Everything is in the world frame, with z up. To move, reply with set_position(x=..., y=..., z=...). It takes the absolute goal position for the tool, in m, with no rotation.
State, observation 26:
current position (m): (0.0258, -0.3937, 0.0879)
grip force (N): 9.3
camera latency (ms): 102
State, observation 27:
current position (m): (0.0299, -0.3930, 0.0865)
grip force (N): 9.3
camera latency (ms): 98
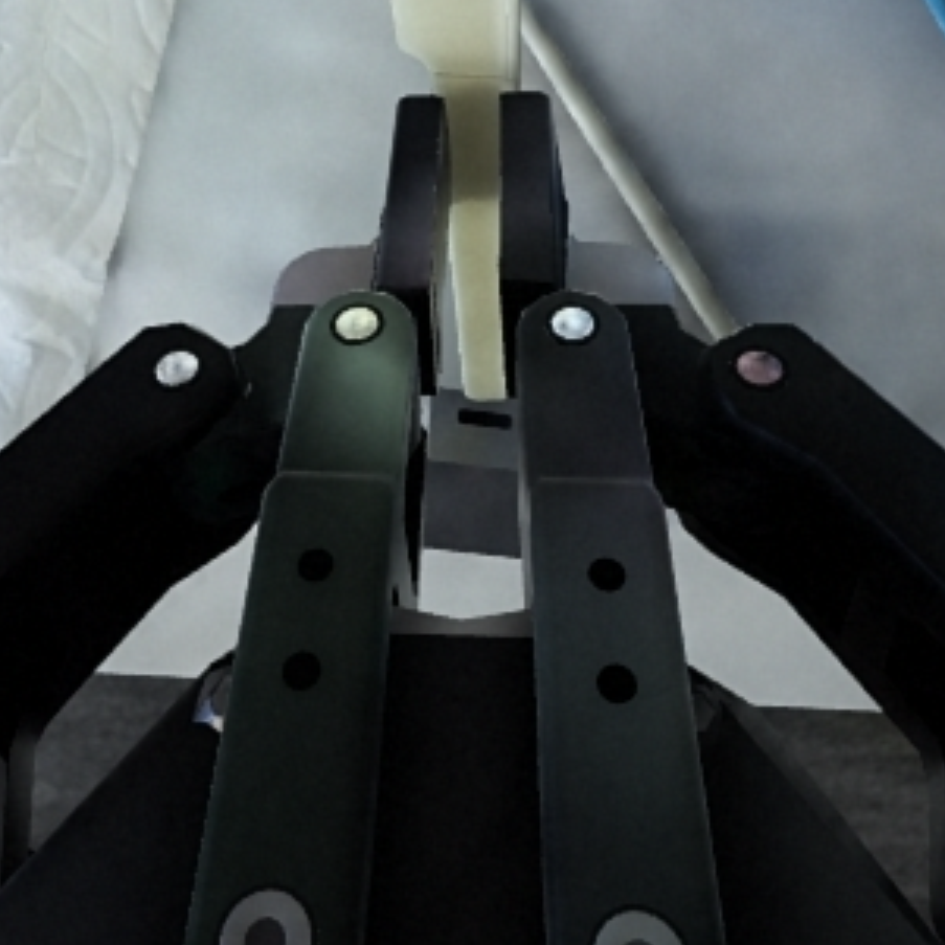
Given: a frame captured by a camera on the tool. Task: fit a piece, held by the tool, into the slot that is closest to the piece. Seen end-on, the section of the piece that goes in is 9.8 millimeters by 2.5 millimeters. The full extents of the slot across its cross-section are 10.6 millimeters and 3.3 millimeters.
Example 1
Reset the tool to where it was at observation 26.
set_position(x=0.0258, y=-0.3937, z=0.0879)

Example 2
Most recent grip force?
9.3 N
